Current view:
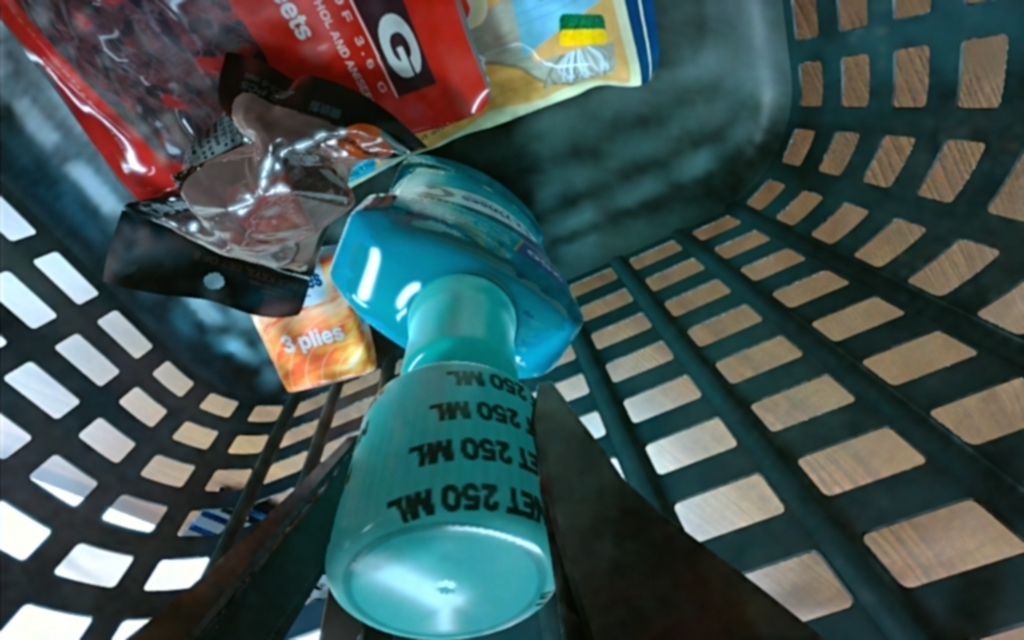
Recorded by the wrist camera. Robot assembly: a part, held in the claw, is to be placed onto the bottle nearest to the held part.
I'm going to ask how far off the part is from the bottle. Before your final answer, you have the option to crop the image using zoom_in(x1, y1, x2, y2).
zoom_in(260, 260, 640, 640)
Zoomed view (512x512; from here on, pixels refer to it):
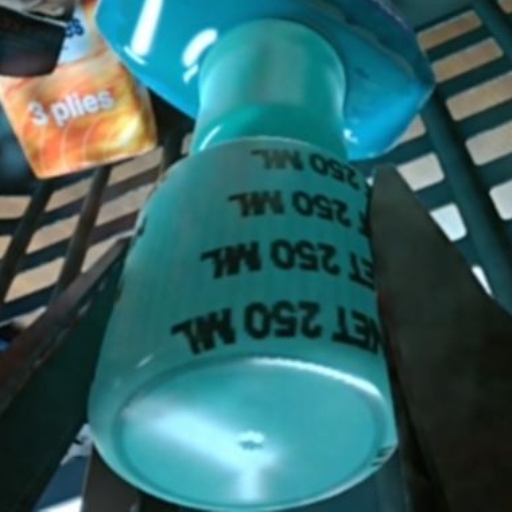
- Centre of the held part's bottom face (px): (265,229)
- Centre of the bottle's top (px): (269,178)
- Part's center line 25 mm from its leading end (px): (253,406)
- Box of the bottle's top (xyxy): [186, 108, 349, 240]
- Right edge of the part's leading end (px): (383,232)
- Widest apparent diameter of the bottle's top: 163 px
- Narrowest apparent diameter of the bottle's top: 131 px
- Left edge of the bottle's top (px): (186,176)
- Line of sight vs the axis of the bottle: 37°
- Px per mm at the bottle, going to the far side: 5.4
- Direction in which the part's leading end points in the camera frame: [-0.06, -0.49, 0.87]
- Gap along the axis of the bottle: 8 mm
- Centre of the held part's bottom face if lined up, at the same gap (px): (267,214)
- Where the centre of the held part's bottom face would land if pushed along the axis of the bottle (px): (266,192)
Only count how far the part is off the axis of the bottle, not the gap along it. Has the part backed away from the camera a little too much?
Yes
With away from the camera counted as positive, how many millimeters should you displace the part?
-3 mm
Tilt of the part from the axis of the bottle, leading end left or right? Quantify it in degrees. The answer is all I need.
Right, 1°
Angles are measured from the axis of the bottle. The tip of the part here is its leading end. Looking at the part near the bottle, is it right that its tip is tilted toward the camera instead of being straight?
Yes
